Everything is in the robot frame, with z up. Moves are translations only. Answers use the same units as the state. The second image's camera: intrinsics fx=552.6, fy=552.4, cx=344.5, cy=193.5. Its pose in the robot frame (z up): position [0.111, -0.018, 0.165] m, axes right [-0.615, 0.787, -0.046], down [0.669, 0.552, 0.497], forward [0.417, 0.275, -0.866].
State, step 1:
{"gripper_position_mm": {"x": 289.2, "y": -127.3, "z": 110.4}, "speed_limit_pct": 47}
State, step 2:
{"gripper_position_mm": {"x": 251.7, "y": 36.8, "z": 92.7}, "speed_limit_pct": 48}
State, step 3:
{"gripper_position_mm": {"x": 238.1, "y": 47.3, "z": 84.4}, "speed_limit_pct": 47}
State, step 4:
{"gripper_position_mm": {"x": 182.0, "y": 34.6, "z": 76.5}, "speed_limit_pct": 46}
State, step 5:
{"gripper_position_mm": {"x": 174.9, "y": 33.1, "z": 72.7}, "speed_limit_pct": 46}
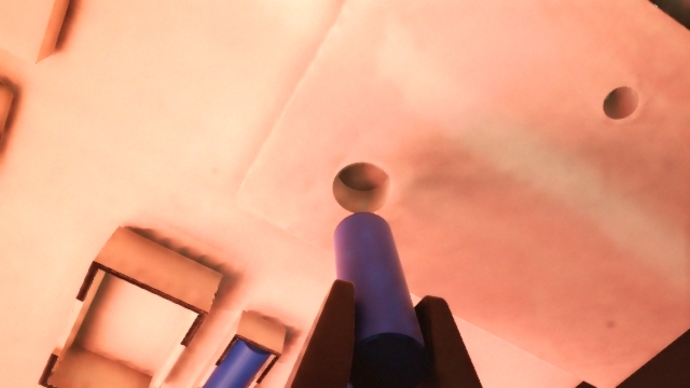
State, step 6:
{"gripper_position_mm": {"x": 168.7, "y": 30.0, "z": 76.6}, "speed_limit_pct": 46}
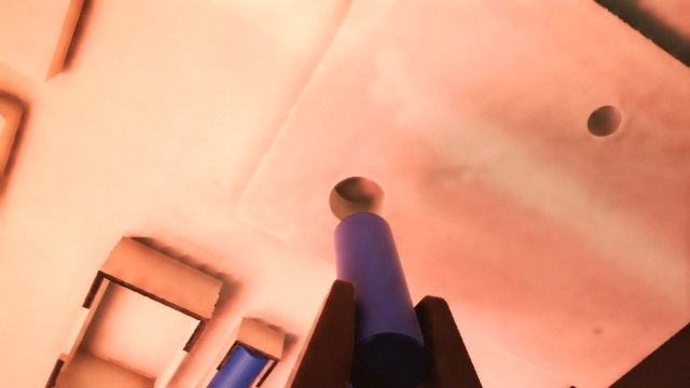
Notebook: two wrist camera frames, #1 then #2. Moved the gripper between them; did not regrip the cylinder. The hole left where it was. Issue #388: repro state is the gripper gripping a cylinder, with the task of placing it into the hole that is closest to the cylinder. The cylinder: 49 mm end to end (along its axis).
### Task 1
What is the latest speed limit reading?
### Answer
46%
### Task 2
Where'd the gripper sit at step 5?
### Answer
{"x": 174.9, "y": 33.1, "z": 72.7}
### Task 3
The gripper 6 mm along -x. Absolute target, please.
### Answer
{"x": 162.7, "y": 30.0, "z": 76.6}
